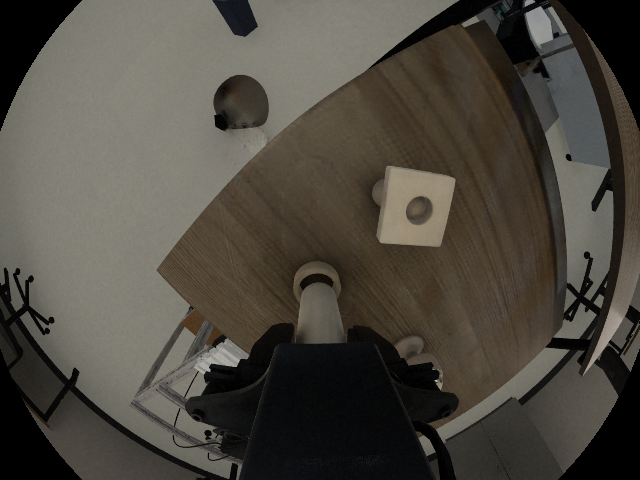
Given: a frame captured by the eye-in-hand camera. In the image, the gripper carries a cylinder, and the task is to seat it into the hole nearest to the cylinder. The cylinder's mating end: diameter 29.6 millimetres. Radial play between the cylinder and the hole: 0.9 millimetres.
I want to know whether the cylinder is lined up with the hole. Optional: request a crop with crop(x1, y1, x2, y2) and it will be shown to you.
crop(240, 250, 390, 400)
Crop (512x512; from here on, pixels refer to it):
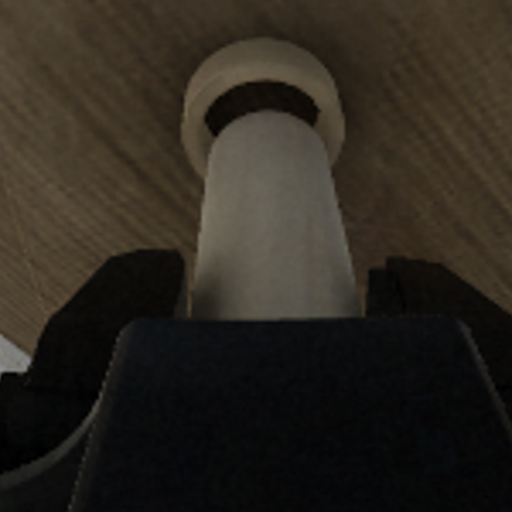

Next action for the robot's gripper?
Tilt the cylinder's tail end 9° away from the camera, pivoting on its leading end. Shift the cylinder 3.4 mm towards the camera. Then guide it straight in.
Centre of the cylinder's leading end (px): (267, 165)
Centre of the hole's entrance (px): (263, 137)
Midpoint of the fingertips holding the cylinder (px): (276, 306)
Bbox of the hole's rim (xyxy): [199, 80, 327, 189]
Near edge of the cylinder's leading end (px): (263, 110)
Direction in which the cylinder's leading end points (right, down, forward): [-0.05, -0.17, 0.98]
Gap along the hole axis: 8.1 mm
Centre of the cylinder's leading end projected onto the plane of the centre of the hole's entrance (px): (266, 148)
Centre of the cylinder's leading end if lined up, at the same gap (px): (265, 154)
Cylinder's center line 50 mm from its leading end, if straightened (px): (279, 304)
